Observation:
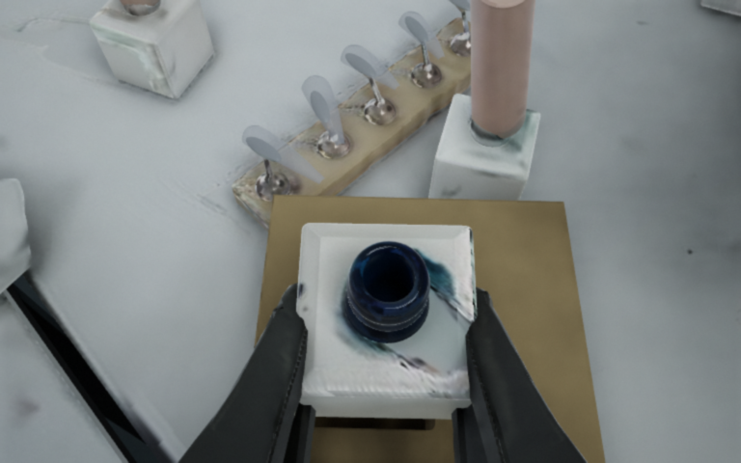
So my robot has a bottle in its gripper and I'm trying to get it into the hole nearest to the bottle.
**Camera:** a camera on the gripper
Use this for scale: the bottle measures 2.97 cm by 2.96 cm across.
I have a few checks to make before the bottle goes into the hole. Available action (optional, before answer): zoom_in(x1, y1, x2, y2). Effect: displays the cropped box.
zoom_in(220, 120, 550, 450)
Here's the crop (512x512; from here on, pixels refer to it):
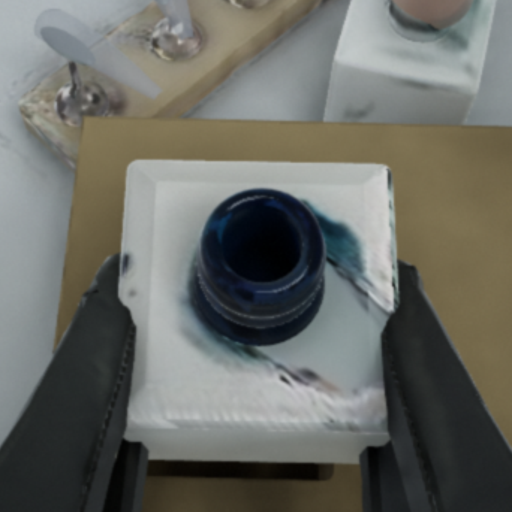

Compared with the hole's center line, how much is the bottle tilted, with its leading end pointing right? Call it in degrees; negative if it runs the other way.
0

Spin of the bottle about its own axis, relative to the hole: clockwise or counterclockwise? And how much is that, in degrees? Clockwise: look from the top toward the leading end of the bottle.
0°

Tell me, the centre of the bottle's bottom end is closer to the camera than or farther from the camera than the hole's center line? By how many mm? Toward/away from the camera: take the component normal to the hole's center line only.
closer, 3.1 mm

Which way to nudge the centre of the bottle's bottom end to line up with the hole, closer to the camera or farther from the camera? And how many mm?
farther, 3.1 mm

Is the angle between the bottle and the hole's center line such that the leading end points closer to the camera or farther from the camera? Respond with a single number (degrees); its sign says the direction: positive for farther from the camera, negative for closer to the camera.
6

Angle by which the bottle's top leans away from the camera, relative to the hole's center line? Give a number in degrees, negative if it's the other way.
-6
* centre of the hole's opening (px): [229, 374]
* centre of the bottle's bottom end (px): [253, 346]
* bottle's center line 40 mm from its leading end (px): [261, 245]
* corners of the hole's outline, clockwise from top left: [135, 279], [328, 284], [334, 480], [119, 475]
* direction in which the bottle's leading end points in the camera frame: [0.00, 0.40, 0.91]
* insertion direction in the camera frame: [-0.01, 0.50, 0.86]
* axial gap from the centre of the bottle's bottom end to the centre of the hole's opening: 21.6 mm
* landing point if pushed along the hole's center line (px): [249, 395]
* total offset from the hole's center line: 4.5 mm
